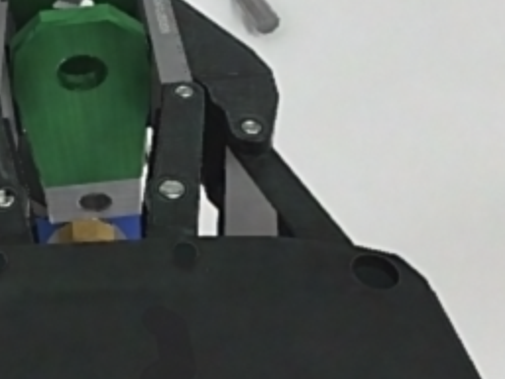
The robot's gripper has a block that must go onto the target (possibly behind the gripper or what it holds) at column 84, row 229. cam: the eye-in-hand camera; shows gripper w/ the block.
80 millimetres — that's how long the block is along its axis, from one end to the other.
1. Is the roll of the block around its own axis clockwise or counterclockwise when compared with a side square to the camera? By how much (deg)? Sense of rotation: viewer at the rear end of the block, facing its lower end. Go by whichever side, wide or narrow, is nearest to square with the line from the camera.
counterclockwise, 1 degree
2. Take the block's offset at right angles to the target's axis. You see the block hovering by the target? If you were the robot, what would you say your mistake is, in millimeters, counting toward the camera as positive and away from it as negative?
+3.5 mm
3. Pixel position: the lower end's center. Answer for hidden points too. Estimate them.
(92, 190)
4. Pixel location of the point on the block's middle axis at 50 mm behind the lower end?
(80, 75)
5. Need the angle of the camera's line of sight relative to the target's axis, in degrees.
31 degrees
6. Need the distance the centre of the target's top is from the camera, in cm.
24.2 cm
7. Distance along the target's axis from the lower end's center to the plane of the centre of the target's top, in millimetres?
26.1 mm
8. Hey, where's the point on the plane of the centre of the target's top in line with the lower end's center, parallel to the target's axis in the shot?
(98, 237)
